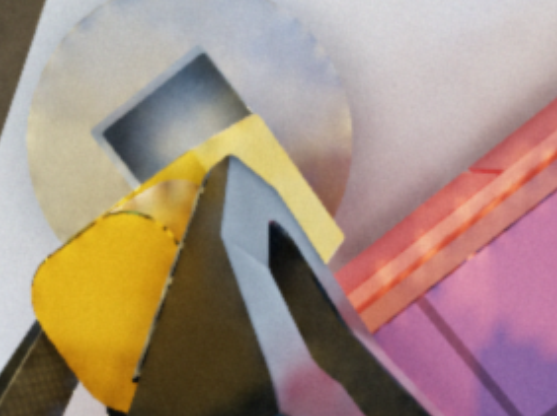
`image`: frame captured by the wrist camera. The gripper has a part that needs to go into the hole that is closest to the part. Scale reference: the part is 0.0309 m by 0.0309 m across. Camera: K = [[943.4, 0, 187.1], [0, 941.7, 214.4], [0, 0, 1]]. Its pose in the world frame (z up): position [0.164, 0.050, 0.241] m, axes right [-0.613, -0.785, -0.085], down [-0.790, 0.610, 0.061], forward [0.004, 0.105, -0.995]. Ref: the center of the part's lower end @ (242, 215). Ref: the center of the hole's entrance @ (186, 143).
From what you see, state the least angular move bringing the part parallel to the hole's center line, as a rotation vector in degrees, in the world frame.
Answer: [20, 0, 0]

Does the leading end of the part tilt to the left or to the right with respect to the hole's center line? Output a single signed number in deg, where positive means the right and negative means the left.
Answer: 16

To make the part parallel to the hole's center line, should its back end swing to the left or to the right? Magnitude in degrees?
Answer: right, 16°

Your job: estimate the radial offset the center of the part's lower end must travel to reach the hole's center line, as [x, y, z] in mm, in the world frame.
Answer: [19.6, 1.0, 0.0]

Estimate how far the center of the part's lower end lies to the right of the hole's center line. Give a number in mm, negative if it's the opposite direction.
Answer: 12.8

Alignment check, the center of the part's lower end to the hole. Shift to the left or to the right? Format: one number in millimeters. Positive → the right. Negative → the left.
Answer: -12.8

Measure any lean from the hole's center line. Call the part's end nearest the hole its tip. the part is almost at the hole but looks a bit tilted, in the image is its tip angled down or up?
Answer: its tip is angled up.

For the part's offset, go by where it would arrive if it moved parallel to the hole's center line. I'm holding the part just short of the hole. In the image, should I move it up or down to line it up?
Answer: up

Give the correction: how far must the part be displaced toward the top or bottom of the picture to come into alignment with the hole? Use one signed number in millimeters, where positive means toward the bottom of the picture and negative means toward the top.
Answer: -14.9 mm

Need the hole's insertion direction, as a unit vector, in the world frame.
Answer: [0.00, 0.00, -1.00]

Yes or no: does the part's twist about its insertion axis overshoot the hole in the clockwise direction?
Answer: Yes

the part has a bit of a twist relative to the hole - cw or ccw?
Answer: cw

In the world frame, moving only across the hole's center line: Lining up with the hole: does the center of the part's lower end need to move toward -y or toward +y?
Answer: +y

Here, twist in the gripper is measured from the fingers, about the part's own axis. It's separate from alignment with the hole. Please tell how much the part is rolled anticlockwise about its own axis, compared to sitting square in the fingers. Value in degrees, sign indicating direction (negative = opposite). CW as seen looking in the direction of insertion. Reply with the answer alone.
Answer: -1

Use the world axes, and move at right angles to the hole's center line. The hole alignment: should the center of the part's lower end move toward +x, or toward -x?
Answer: +x

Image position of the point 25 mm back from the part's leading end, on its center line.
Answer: (200, 250)

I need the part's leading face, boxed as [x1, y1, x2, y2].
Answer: [144, 110, 347, 312]

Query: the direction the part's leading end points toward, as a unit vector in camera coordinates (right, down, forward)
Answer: [0.35, -0.26, 0.90]

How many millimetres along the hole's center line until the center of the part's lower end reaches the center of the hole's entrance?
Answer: Hard to tell from nearly end-on: probably 3 to 25 mm. A look from the side would settle it.

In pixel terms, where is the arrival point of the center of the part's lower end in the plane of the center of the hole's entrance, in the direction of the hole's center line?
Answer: (244, 210)

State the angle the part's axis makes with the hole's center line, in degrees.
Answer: 20°

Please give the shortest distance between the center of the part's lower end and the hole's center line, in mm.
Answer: 19.6 mm
